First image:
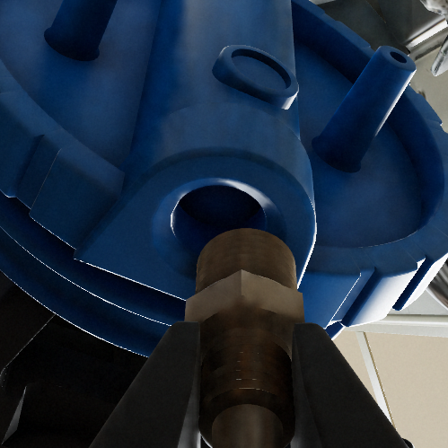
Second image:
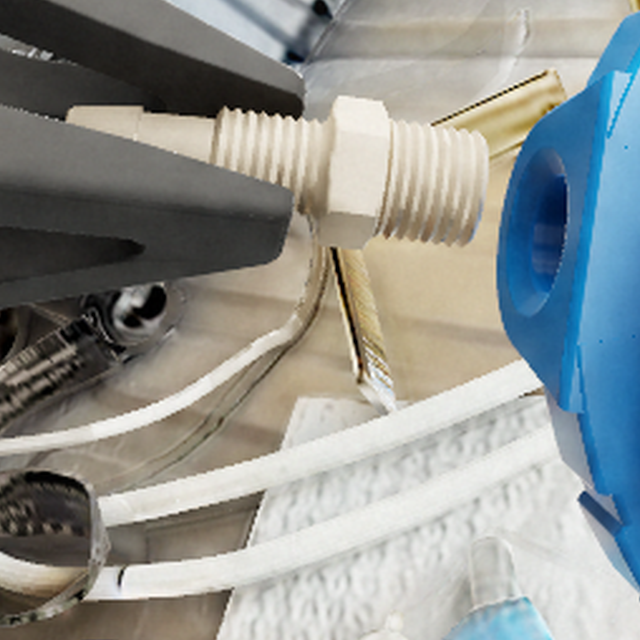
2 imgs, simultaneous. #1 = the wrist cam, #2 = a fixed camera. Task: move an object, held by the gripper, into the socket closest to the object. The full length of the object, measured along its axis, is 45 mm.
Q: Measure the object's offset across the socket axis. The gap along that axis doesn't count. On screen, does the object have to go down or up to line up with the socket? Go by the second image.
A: Down
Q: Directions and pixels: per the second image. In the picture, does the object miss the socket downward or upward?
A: It misses upward in the picture.
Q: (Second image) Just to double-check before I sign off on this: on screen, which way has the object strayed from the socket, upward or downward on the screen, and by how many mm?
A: Upward, 3.7 mm
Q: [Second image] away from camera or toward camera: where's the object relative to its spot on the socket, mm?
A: away from camera, 1.8 mm
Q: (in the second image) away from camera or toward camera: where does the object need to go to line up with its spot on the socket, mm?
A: toward camera, 1.8 mm
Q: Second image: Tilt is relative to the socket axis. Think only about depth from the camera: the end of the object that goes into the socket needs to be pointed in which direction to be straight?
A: Away from the camera
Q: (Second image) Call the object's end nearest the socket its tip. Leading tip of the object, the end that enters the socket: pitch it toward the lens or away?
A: Away
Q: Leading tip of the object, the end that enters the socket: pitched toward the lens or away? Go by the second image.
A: Toward the lens
